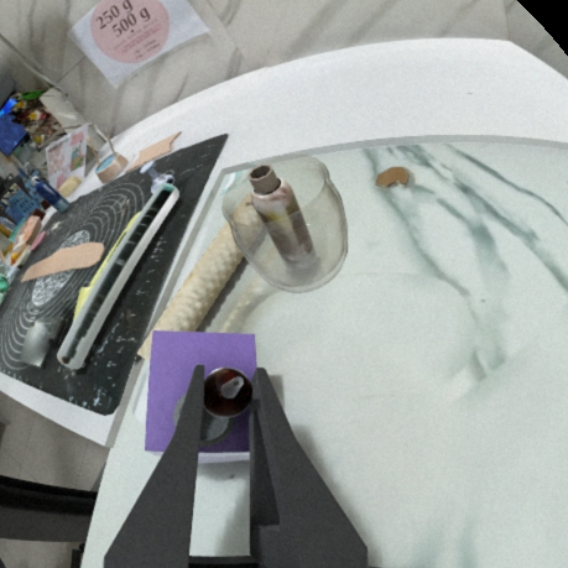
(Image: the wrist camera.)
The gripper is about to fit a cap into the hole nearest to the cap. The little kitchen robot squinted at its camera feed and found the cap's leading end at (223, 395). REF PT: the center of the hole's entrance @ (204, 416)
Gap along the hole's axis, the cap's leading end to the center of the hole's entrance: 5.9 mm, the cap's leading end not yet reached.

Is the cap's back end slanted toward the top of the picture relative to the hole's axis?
No
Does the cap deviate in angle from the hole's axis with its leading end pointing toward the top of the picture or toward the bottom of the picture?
Up
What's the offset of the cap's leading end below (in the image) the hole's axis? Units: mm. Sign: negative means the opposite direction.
-9
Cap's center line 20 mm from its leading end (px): (229, 390)
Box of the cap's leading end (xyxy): [200, 373, 246, 418]
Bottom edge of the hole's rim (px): (203, 441)
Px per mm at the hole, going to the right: 2.2
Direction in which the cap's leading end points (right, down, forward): [-0.09, 0.33, 0.94]
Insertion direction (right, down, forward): [-0.10, 0.46, 0.88]
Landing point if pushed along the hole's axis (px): (222, 398)
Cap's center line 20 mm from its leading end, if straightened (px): (229, 382)
